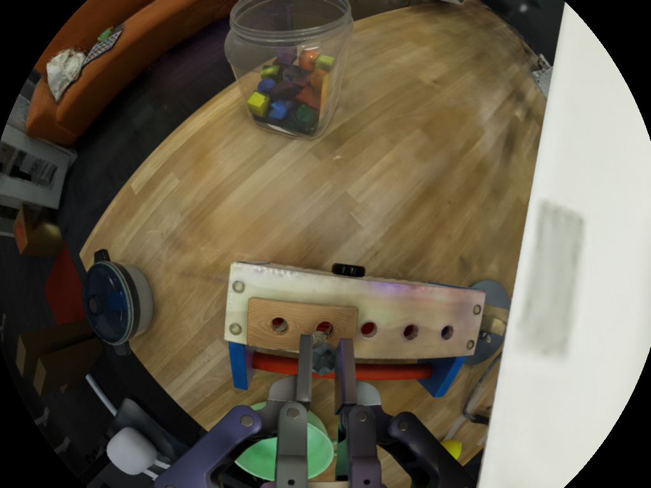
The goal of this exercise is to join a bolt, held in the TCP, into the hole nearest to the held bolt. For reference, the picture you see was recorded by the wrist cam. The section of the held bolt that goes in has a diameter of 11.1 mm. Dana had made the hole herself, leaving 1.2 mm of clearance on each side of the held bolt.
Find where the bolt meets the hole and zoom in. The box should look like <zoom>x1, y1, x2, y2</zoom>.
<zoom>260, 280, 360, 380</zoom>
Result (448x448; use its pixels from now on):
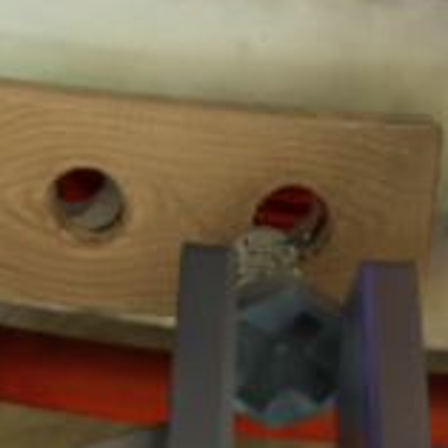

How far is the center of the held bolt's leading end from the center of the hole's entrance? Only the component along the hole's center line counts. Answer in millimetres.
5.4 mm

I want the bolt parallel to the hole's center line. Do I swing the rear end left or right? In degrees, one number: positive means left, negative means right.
1

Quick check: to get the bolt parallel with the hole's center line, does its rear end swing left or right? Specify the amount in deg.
1° left

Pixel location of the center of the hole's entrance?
(292, 223)

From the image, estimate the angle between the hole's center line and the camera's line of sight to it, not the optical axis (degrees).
17

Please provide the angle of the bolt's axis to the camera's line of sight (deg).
18

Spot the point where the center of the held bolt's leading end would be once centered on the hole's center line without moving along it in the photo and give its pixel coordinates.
(294, 232)

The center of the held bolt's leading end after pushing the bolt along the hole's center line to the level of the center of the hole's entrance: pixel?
(260, 237)

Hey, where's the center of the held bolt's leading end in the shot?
(261, 246)

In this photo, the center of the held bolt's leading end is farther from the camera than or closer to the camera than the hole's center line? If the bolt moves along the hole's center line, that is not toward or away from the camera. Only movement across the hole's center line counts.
Farther

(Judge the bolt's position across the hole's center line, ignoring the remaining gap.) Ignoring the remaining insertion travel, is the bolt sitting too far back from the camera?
Yes.

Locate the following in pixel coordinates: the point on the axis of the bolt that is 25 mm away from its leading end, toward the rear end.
(270, 295)

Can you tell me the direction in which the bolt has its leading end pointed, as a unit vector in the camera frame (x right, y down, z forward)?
[-0.08, 0.08, 0.99]

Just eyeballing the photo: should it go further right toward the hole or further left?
It should go further right.

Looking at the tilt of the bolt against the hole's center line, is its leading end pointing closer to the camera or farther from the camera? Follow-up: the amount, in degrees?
1° farther
